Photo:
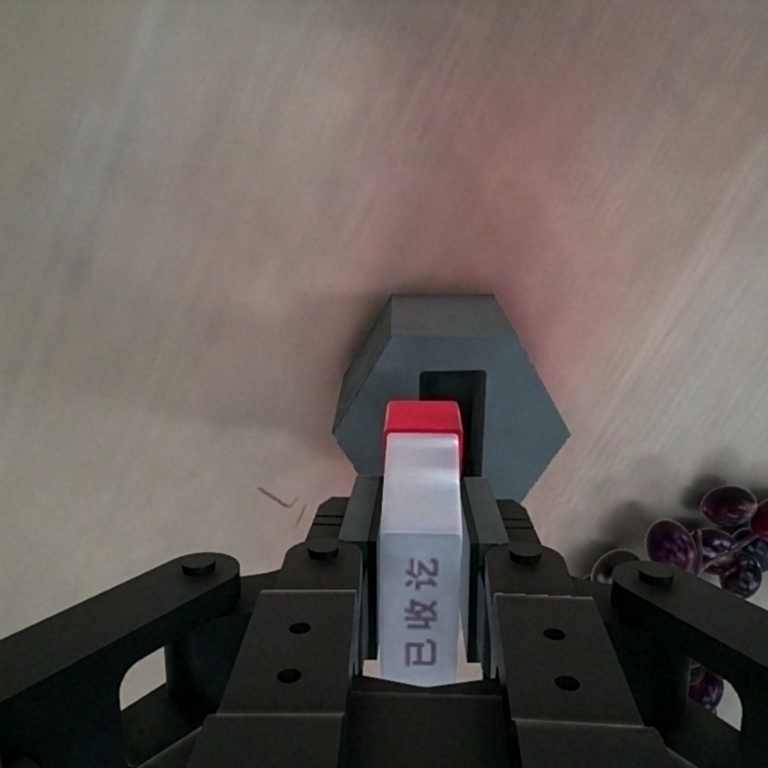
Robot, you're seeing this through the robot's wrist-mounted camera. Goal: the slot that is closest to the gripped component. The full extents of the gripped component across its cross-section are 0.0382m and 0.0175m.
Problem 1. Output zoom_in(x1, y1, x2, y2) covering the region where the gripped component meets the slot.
zoom_in(170, 320, 600, 750)
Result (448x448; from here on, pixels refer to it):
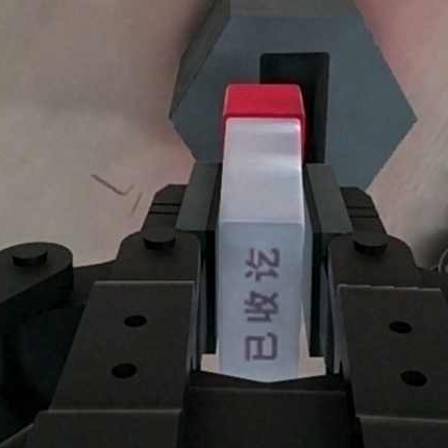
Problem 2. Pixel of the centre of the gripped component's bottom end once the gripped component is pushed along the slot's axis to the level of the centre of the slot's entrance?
x=258, y=119
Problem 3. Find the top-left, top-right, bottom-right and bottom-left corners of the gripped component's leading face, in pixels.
x=226, y=82, x=300, y=84, x=294, y=228, x=225, y=226
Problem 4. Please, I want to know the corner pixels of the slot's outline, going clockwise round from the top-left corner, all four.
x=259, y=52, x=330, y=52, x=323, y=183, x=258, y=183
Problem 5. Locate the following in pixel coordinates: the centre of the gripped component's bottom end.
x=261, y=157
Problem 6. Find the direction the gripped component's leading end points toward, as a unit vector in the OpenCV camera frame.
[0.05, -0.28, 0.96]
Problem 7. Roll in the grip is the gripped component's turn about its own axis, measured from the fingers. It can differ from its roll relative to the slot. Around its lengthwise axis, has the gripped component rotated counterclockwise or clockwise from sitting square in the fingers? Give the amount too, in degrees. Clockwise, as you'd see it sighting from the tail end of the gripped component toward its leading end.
1° clockwise
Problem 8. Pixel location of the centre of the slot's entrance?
x=292, y=119
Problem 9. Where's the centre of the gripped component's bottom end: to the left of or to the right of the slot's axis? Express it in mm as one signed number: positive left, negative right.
9.2
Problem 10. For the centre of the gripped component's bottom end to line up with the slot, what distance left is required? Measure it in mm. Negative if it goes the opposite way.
-9.2
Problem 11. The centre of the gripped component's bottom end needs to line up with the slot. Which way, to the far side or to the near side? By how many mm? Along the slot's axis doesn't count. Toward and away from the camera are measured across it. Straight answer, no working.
1.4 mm to the far side
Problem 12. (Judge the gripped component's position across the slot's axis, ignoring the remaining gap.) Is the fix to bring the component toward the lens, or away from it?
Away from the lens, 1.4 mm.
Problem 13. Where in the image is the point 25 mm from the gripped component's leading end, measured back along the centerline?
x=261, y=204
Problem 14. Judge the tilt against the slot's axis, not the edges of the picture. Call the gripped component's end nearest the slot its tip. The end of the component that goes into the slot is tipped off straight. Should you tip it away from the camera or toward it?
toward
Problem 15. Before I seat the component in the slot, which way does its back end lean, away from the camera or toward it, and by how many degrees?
Toward the camera, by 4 degrees.
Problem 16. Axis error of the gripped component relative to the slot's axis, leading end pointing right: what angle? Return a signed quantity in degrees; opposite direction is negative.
1
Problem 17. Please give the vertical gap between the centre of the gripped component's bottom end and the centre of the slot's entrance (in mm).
22.9
